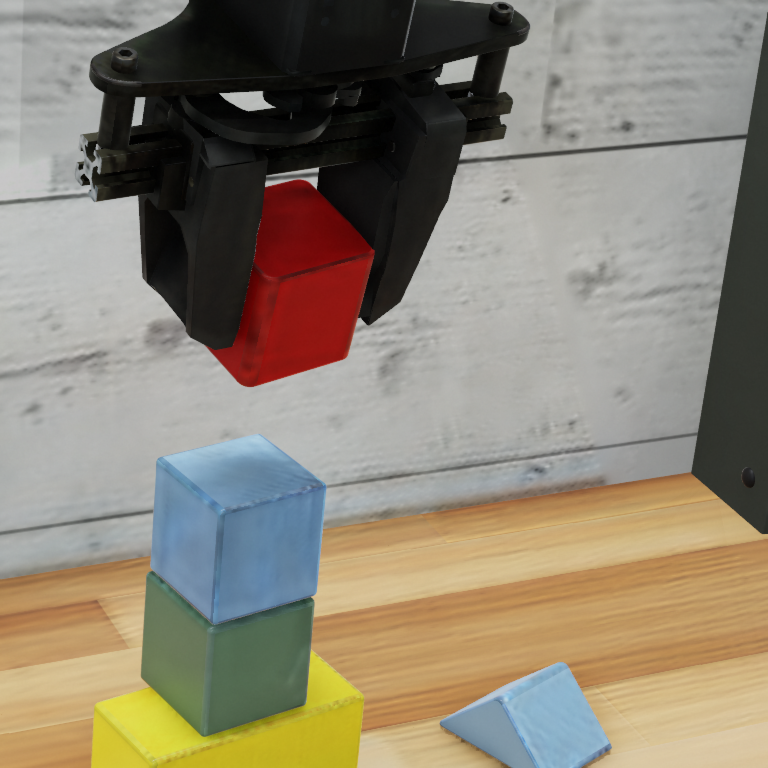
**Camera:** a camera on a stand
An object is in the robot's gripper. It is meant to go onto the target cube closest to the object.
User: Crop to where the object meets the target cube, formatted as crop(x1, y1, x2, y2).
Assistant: crop(60, 170, 510, 620)
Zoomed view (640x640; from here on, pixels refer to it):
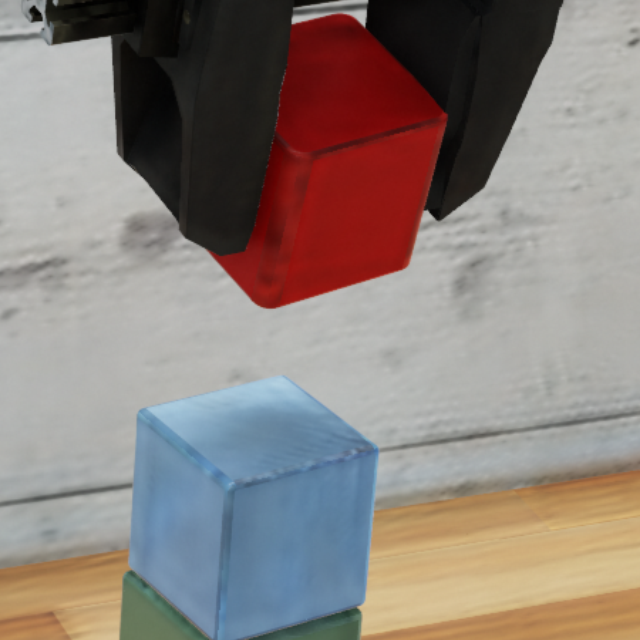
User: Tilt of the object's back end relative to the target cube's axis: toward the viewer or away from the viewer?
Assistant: Toward
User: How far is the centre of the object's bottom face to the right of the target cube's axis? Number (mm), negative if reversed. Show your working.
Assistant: Bottom at (287, 234), target cube at (258, 426)
Gap along the axis ≈ 36.1 mm
Pushed straight on, it lands at (272, 439)
Its miss has a component of 15.2 px to the right
Scale that way ≈ 6.27 px/mm
Offset = 15.2 / 6.27 = 2.4 mm
Final answer: 2.4
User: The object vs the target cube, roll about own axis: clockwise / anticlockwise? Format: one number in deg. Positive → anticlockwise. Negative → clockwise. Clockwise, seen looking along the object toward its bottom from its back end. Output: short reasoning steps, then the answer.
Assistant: Across its bottom, its midline runs from (208, 257) to (364, 212)
Matched to the target cube, that would run from (206, 254) to (367, 215)
So it's rolled about 3° anticlockwise
Final answer: 3
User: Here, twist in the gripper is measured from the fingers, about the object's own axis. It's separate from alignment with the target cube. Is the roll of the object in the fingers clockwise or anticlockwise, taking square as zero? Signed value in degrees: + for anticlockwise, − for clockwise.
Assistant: 6
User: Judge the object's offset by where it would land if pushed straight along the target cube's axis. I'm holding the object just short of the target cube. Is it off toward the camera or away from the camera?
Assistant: It's off toward the camera.
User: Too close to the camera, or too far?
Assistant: Too close.
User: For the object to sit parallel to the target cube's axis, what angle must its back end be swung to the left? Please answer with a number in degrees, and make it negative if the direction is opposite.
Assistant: 7
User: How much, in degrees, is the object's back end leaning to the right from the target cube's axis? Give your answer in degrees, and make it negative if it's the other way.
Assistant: 7
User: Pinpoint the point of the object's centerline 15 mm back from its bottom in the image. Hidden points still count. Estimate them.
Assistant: (305, 159)
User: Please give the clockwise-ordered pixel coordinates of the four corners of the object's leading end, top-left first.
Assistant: (158, 201), (313, 158), (417, 268), (260, 315)
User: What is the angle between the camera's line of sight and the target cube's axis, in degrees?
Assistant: 62
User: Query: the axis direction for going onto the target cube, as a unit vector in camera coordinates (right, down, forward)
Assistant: [-0.09, 0.89, 0.44]
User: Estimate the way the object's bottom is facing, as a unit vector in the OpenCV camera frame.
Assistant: [-0.21, 0.75, 0.62]
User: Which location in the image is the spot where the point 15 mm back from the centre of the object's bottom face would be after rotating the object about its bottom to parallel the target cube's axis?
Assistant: (294, 146)
